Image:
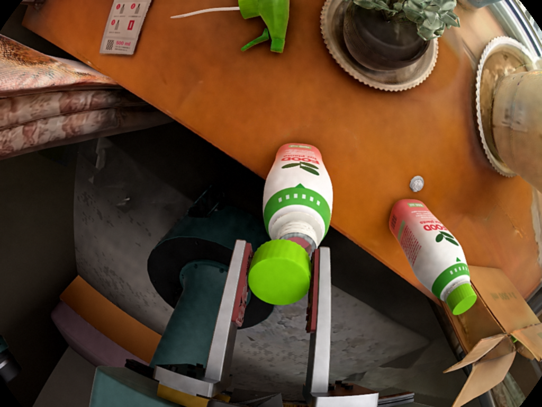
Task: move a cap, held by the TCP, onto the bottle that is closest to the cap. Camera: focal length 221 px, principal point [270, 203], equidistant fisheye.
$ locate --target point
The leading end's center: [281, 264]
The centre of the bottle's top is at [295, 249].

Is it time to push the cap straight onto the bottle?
Not yet. Swing the cap's back end 8° away from the camera, pivoting on its leading end. Move the cap 7.4 mm right and 2.4 mm away from the camera. Then slide it straight on.
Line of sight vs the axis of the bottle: 38°
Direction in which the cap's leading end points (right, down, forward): [0.13, -0.32, 0.94]
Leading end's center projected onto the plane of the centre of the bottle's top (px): [283, 245]
